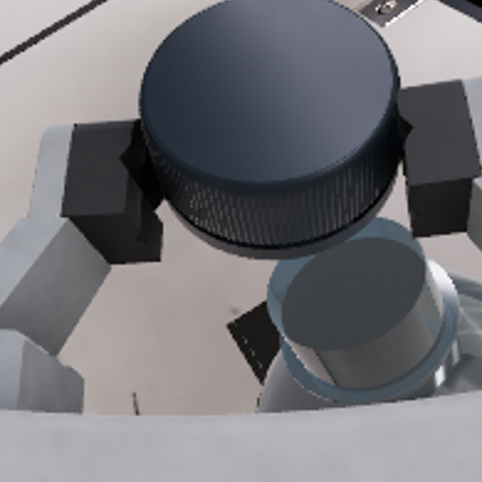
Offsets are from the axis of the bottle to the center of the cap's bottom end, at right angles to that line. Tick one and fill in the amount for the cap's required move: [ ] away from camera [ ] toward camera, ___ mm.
Away from camera, 2 mm
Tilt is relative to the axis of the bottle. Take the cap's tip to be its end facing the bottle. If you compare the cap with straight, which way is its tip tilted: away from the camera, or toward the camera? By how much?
Away from the camera, 15 degrees
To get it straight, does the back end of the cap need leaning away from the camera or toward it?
Away from the camera
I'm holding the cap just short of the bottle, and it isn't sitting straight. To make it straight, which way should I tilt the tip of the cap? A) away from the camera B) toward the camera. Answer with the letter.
B
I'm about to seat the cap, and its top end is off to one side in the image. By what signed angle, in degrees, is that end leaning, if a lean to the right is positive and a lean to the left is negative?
11°
